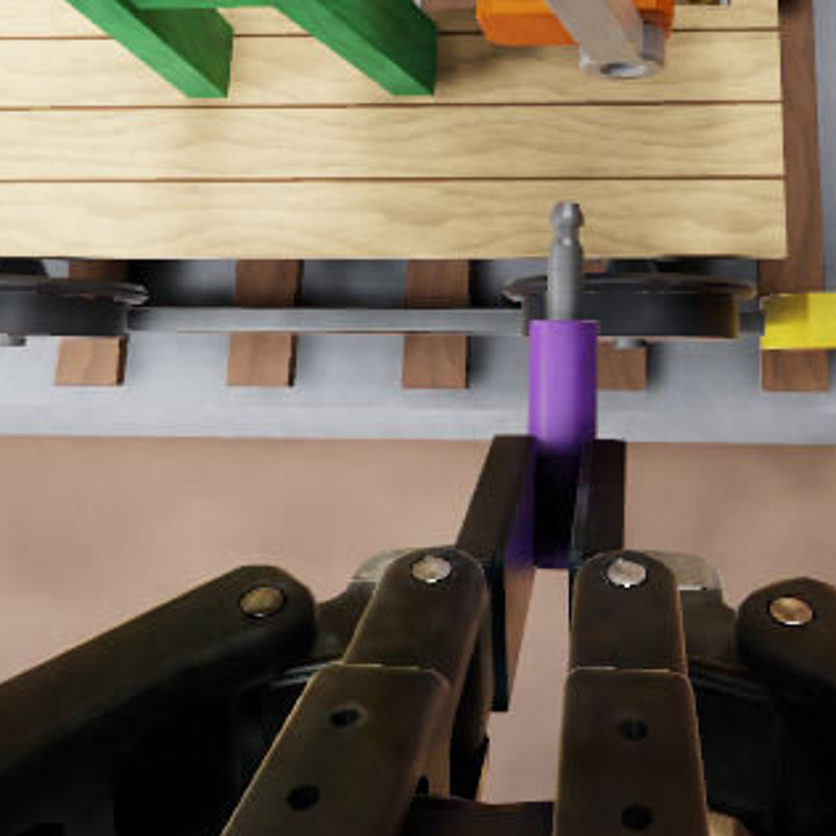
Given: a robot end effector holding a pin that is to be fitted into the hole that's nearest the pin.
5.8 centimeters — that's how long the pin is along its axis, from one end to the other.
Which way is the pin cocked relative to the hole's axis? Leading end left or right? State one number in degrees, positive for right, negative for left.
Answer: 1
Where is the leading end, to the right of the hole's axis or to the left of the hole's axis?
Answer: left
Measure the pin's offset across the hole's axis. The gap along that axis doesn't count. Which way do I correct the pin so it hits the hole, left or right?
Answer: right
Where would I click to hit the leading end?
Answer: (567, 203)
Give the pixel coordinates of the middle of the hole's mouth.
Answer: (622, 69)
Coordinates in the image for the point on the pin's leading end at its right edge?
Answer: (582, 203)
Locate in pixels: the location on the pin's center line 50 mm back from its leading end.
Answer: (561, 512)
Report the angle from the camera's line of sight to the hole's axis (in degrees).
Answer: 74°
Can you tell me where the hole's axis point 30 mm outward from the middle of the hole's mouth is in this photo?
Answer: (622, 241)
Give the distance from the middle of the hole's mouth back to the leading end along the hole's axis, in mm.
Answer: 23.3 mm
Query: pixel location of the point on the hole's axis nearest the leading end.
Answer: (622, 202)
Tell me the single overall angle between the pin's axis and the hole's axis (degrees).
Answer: 1°
